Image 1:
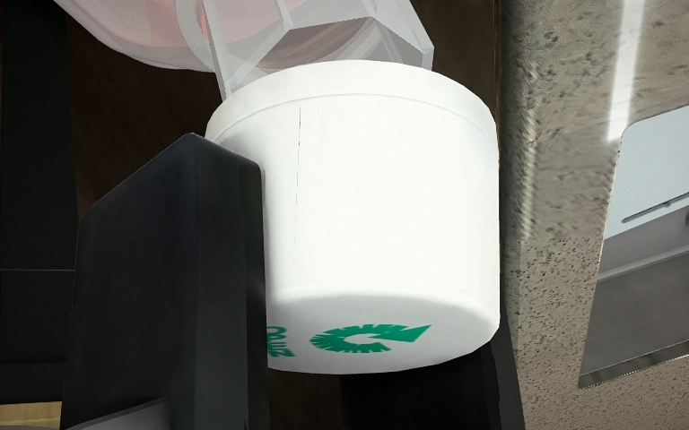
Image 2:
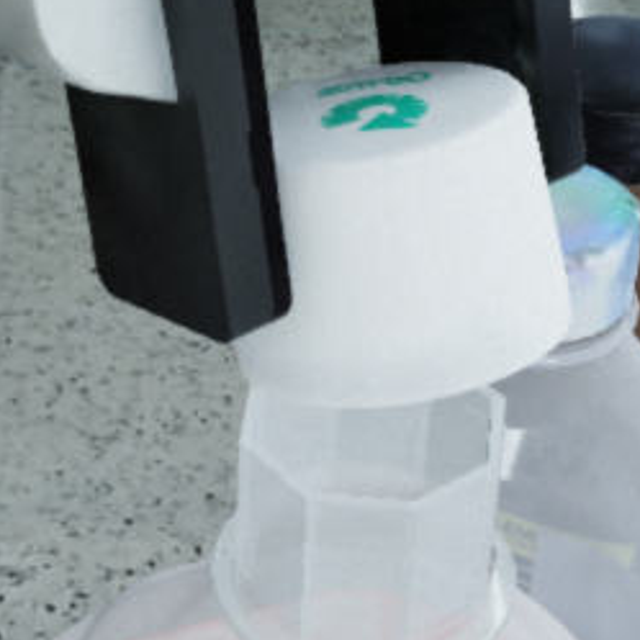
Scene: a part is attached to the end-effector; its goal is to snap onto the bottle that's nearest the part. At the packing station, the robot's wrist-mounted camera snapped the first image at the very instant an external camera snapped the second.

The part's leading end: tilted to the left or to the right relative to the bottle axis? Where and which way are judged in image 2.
Right
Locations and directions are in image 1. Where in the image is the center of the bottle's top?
(332, 98)
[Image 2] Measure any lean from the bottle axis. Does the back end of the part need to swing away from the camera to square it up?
No
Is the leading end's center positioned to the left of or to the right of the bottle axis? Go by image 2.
Right
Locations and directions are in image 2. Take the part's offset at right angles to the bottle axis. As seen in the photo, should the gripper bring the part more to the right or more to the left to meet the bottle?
It should bring it more to the left.
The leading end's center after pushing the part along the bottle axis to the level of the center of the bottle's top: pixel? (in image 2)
(397, 418)
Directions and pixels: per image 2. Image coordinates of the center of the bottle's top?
(374, 419)
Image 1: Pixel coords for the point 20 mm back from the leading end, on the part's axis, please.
(353, 311)
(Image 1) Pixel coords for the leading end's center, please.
(350, 144)
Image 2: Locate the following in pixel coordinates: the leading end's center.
(404, 337)
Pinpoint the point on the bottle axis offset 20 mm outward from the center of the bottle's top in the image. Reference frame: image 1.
(377, 218)
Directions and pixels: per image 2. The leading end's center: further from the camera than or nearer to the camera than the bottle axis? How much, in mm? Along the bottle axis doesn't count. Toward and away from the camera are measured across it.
Further, 0.5 mm
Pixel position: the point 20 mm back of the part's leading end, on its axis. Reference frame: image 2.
(369, 144)
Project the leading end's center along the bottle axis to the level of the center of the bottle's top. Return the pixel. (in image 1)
(327, 85)
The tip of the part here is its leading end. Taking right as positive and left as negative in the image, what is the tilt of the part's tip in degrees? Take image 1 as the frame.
17°
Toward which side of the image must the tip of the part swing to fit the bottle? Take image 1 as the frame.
Left
